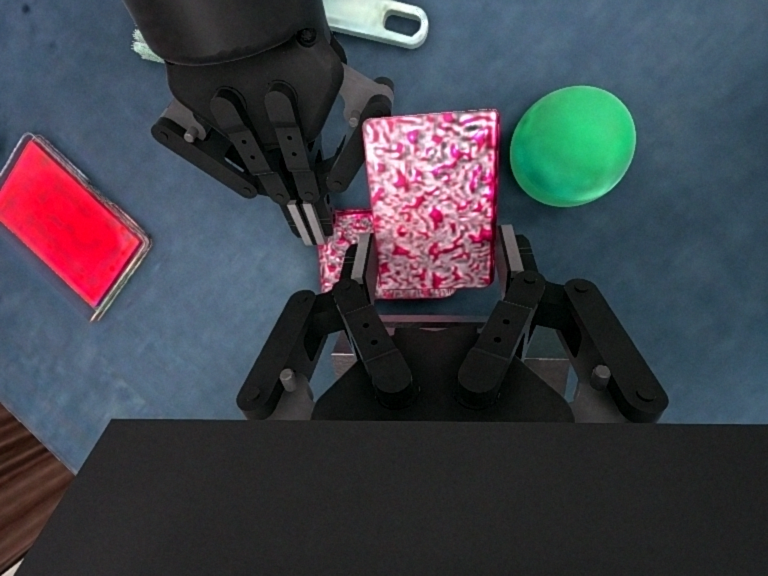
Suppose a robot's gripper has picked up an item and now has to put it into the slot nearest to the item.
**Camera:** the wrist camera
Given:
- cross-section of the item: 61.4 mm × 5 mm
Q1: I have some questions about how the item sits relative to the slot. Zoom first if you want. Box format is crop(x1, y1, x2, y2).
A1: crop(270, 0, 620, 350)
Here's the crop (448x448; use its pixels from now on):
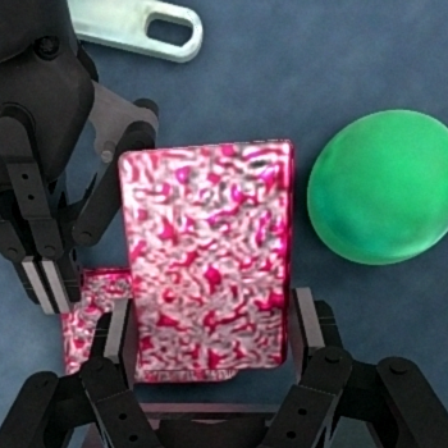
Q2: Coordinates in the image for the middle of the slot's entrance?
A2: [205, 415]
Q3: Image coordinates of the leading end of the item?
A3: [213, 369]
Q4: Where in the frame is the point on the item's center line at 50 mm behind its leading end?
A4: [209, 255]
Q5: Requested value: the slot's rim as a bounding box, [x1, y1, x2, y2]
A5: [136, 411, 275, 420]
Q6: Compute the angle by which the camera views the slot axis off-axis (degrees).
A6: 55°
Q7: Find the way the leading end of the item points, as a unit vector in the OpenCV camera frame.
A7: [0.10, 0.86, 0.50]
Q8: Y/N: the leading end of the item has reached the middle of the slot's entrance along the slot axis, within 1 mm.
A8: No
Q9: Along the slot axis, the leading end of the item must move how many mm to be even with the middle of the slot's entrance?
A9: 25.2 mm
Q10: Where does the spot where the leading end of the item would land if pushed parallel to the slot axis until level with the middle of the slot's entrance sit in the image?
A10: [215, 417]
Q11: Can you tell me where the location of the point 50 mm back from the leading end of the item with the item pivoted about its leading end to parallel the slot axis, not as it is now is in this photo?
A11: [209, 255]
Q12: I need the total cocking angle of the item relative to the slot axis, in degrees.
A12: 1°
